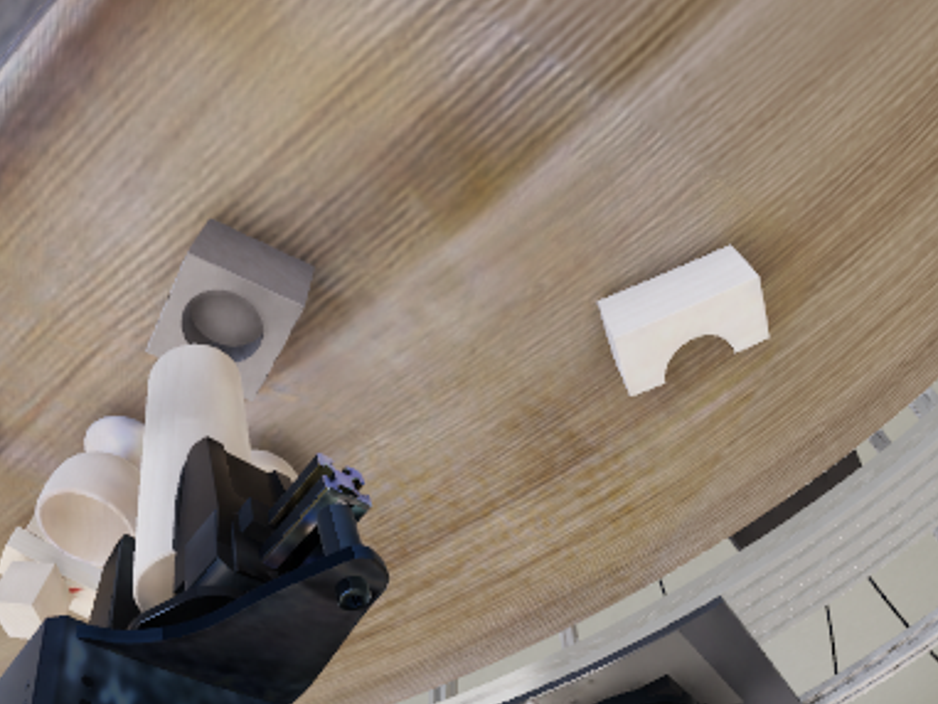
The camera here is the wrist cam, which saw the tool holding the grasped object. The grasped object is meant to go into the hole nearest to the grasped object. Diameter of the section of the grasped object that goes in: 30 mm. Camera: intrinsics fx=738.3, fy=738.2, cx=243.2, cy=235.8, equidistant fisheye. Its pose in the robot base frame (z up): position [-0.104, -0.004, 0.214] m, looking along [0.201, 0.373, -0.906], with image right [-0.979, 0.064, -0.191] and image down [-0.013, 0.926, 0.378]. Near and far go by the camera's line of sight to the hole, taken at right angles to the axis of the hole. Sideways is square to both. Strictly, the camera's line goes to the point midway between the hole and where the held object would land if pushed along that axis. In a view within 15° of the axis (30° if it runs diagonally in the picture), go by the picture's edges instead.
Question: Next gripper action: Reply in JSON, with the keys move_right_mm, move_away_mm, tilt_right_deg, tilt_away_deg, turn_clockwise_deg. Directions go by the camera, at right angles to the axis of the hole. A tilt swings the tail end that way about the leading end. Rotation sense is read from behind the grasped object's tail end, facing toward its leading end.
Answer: {"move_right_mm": 0.3, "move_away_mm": -0.1, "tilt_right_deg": -13, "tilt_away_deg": 9, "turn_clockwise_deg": 0}
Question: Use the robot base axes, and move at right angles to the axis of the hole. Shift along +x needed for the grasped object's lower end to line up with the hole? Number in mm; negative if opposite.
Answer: -0.3
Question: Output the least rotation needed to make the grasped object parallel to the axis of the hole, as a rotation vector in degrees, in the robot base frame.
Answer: [-2, 15, 0]
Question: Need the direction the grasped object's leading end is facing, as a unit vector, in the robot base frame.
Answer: [0.26, 0.04, -0.96]
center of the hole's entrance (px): (221,327)
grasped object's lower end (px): (195,385)
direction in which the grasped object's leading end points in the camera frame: [-0.07, -0.33, 0.94]
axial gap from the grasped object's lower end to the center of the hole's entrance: 38.3 mm
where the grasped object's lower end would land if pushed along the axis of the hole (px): (220,327)
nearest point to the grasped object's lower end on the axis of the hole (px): (196,385)
